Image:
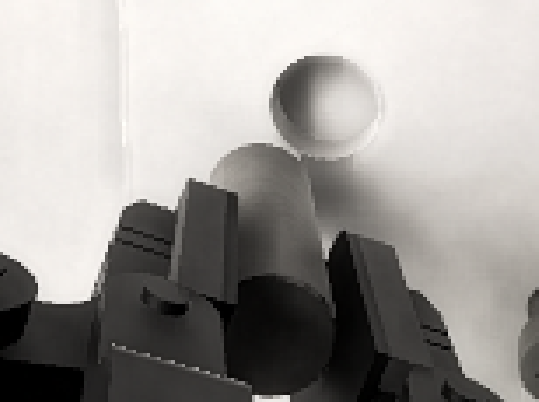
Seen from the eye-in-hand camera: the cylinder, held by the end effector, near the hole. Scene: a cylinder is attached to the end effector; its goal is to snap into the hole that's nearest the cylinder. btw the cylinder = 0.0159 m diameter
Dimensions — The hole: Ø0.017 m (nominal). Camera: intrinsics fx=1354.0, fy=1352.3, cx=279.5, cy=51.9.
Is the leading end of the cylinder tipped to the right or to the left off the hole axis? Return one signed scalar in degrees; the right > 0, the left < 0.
-9

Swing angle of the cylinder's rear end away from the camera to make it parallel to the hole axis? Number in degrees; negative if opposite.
7

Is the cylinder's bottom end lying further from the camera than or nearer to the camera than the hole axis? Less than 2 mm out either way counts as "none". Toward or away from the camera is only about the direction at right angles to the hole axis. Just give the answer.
further

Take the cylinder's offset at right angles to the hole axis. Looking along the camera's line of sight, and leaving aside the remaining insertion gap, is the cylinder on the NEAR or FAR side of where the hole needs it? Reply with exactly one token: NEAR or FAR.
FAR

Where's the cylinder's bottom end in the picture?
(259, 191)

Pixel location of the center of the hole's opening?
(325, 107)

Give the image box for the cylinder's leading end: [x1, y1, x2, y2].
[206, 142, 311, 240]

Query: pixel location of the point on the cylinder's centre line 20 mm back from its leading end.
(263, 242)

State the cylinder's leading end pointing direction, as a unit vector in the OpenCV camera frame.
[-0.04, -0.25, 0.97]

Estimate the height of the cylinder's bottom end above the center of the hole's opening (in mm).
10 mm

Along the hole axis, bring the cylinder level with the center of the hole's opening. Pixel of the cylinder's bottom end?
(268, 167)
